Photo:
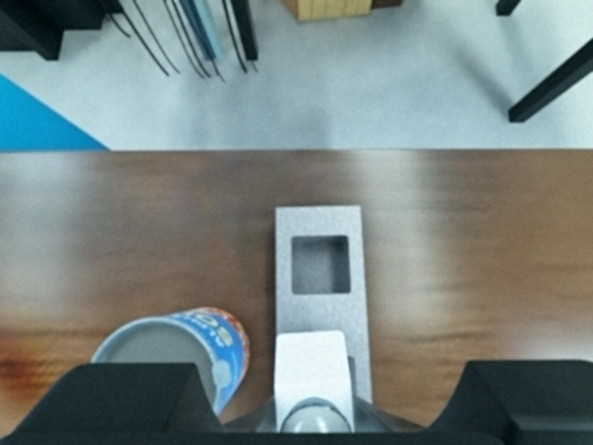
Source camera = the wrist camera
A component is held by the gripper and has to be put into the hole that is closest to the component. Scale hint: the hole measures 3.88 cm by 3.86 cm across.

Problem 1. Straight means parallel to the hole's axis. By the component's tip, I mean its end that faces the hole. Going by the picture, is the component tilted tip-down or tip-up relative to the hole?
tip-up
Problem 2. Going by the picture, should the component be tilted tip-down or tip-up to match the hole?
tip-down
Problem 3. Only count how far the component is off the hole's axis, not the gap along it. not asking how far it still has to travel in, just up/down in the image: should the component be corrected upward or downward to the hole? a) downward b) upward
a
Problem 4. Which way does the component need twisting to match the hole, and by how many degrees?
Clockwise, 3°
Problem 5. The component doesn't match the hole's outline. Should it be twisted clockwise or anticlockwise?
clockwise
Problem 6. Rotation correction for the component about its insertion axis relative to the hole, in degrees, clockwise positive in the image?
+3
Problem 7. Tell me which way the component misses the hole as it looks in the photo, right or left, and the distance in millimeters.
Left, 7.8 millimeters
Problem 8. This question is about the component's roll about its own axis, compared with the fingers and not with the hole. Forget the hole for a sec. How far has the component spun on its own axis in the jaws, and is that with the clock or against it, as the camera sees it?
3 degrees against the clock
